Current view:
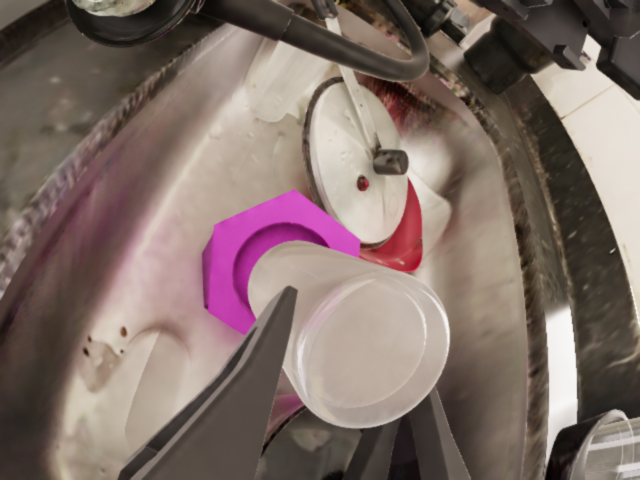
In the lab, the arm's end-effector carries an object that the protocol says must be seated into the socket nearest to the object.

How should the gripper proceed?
Shift the object 6.8 mm to the left and 8.8 mm toward the top of the picture. Then guide it straight in.

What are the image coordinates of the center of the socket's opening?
(285, 275)

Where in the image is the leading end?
(297, 289)

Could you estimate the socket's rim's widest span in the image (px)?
106

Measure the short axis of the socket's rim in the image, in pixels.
103

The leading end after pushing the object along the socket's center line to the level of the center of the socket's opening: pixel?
(296, 289)
